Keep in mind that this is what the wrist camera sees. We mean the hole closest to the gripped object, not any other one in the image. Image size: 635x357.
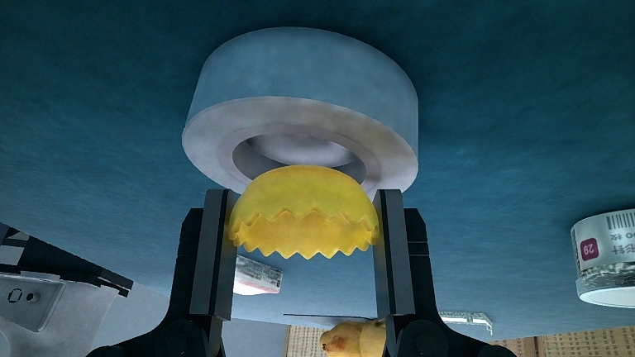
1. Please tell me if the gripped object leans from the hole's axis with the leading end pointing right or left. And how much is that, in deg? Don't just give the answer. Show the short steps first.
Leading end at (305, 182)
20 mm back along its center line: (304, 240)
If it were straight, that would be at (297, 240)
The difference has a component of 7.3 px right
At about 3.19 px/mm, that's 7.3 / 3.19 = 2.3 mm
Its rear end leans asin(2.3 / 20) = 7° that way, so its leading end points left
Answer: Left, 7 degrees

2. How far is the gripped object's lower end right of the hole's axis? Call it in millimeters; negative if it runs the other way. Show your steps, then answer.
Leading end at (305, 182), hole at (299, 169)
Gap along the axis ≈ 5.9 mm
Pushed straight in, it lands at (307, 166)
Its miss has a component of 7.4 px right
Scale that way ≈ 2.91 px/mm
Offset = 7.4 / 2.91 = 2.5 mm
Answer: +2.5

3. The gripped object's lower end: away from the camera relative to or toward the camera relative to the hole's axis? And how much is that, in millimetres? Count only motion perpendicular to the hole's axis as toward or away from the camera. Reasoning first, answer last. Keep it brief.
Leading end at (305, 182), hole at (299, 169)
Gap along the axis ≈ 5.9 mm
Pushed straight in, it lands at (307, 166)
Its miss has a component of 3.6 px toward the camera
Scale that way ≈ 1.28 px/mm
Offset = 3.6 / 1.28 = 2.8 mm
Answer: Toward, 2.8 mm
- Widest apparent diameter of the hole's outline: 135 px
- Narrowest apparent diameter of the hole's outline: 60 px
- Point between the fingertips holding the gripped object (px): (304, 211)
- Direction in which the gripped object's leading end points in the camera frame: [0.00, -0.91, 0.42]
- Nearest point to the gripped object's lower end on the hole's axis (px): (297, 184)
